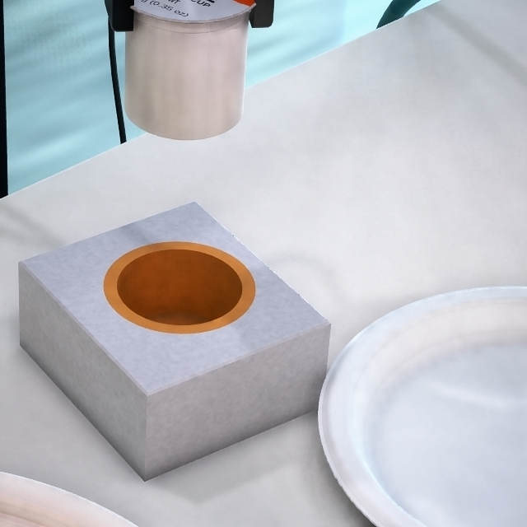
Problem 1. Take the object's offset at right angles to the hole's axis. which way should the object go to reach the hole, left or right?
right
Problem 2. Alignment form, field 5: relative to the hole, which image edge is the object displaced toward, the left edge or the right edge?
Left edge
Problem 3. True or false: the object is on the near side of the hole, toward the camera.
False
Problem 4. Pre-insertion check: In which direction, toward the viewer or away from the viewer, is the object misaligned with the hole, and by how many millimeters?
Away from the viewer, 9 mm
